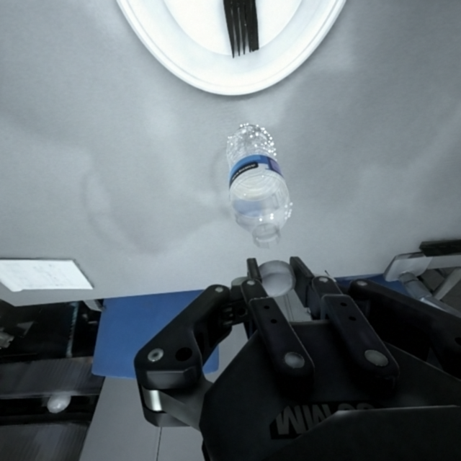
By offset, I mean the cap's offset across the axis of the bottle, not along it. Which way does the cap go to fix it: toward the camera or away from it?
Toward the camera, 3 mm.
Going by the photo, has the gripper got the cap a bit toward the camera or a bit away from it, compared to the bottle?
A bit away from the camera, 3 mm.
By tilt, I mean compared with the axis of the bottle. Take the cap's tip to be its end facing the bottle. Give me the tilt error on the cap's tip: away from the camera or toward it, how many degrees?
Away from the camera, 6°
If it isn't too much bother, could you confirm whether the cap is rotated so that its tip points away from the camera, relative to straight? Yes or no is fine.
Yes
